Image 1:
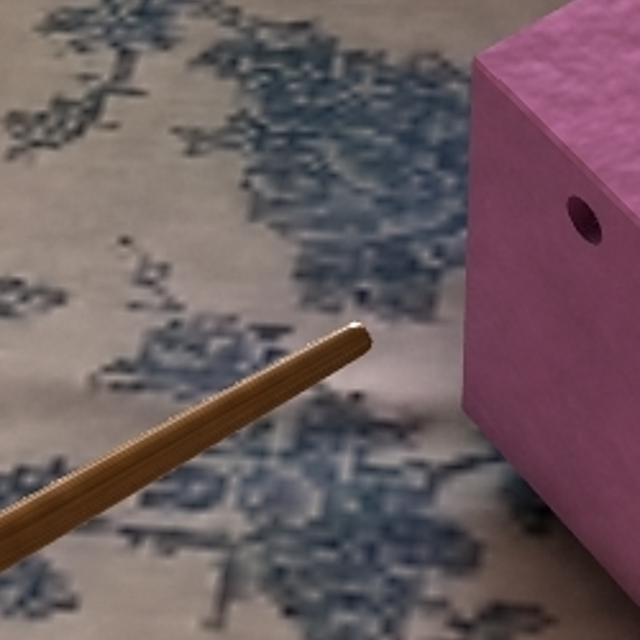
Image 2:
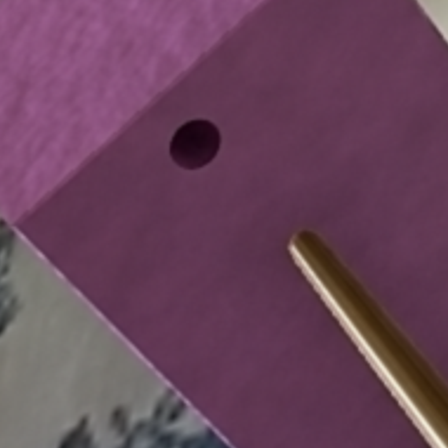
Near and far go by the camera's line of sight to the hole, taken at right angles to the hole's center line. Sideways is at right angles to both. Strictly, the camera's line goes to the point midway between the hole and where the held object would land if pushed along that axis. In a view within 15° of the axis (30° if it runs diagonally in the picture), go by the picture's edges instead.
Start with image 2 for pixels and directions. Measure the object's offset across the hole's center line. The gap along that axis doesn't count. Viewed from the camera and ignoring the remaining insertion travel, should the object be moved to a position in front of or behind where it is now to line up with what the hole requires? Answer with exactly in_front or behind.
behind
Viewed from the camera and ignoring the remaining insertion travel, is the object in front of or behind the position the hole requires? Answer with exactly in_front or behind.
in_front
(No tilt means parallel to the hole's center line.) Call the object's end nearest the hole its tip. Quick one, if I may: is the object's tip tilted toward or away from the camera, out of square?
Toward
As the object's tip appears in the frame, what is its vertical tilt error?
Tip tilted up
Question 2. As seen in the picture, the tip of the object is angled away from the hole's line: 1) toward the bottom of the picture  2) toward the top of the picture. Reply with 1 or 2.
2
